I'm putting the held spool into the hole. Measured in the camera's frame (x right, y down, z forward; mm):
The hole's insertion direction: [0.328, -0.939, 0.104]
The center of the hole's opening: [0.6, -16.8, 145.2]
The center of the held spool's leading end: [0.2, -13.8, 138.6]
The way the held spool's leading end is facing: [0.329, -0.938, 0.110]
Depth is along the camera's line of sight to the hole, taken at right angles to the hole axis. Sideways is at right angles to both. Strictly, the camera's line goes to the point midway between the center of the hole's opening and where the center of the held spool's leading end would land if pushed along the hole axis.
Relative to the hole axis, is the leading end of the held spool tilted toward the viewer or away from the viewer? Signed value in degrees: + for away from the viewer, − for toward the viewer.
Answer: +0.4
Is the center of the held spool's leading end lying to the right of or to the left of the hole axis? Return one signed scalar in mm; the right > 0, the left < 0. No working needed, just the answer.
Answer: +0.3
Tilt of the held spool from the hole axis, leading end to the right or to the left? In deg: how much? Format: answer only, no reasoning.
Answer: 0.0°
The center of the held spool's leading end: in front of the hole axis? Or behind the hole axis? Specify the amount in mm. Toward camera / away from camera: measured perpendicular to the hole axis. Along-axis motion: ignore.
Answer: In front, 6.3 mm
